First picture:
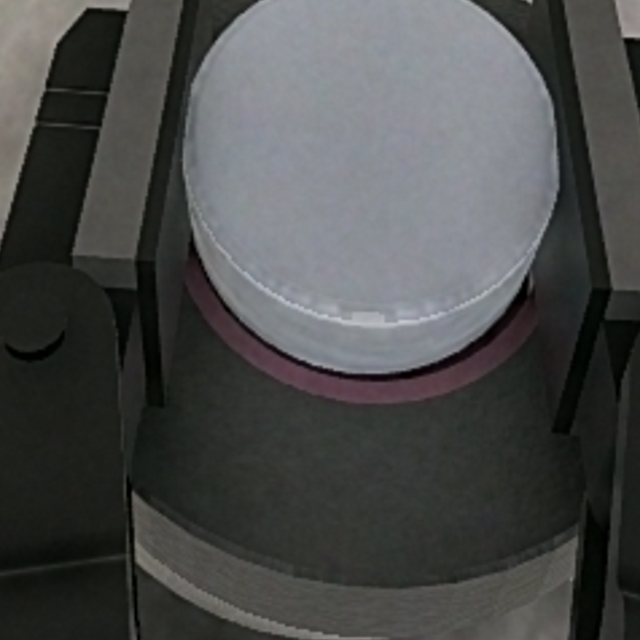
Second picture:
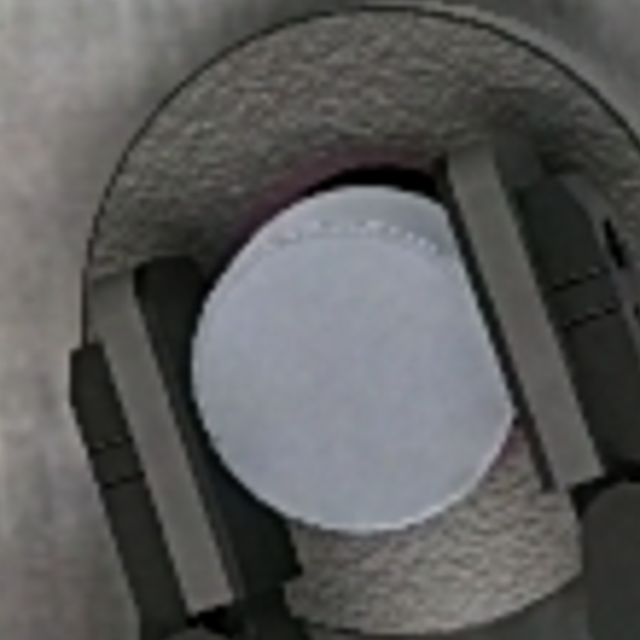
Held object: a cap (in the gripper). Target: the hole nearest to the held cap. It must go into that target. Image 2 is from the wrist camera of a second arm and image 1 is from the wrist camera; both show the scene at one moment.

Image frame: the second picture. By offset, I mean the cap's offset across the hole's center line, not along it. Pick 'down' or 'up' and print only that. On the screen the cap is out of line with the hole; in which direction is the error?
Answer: down

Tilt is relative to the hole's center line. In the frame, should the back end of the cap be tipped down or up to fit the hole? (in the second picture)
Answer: up

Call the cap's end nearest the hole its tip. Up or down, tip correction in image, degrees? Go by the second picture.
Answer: Down 9.7°

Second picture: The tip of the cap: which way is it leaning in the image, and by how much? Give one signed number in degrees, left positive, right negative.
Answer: 3.4°

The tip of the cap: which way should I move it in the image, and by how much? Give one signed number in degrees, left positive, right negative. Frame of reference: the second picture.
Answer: -3.4°

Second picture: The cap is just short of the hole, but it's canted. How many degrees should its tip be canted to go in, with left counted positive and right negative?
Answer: -3.4°
